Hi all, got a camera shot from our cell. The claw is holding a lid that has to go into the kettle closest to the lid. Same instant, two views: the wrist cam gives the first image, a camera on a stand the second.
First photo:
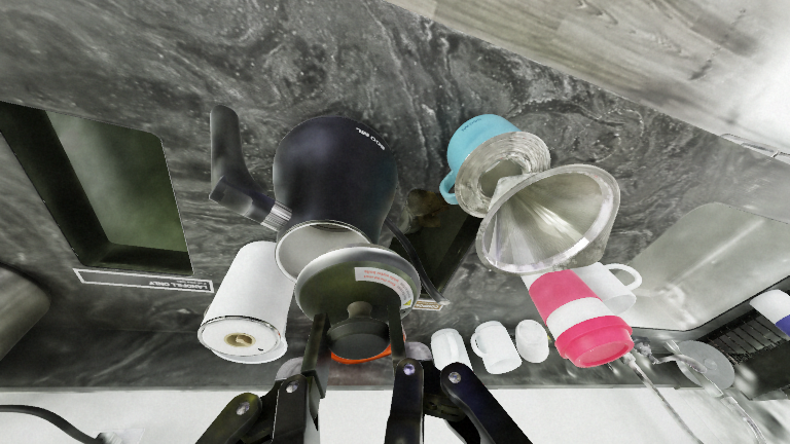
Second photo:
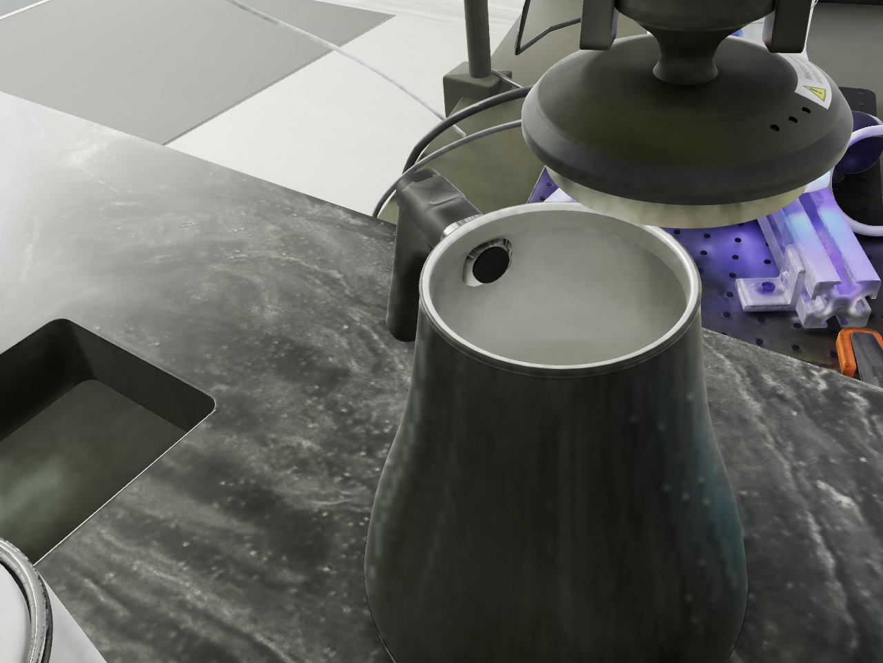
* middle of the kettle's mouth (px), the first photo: (327, 260)
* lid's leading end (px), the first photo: (359, 278)
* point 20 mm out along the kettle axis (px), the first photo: (324, 279)
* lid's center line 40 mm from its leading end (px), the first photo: (359, 334)
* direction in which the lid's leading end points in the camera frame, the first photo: [-0.10, -0.62, 0.78]
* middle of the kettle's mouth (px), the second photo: (557, 274)
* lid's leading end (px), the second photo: (674, 156)
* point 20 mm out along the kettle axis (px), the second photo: (559, 216)
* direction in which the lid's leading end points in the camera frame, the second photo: [0.08, 0.75, 0.66]
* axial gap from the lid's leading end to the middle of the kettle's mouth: 34.0 mm
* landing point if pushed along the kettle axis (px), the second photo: (661, 260)
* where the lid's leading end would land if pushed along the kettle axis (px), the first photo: (359, 245)
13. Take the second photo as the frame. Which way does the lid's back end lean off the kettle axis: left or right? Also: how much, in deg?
0 deg
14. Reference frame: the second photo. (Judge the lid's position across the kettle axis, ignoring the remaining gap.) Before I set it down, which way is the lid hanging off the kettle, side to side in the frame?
Right
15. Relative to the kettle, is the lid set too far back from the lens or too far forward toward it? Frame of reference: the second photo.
Too far back from the lens, 10.3 mm.
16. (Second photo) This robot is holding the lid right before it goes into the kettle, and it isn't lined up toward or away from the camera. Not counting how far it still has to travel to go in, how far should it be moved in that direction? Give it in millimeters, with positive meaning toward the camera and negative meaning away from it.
+10.3 mm
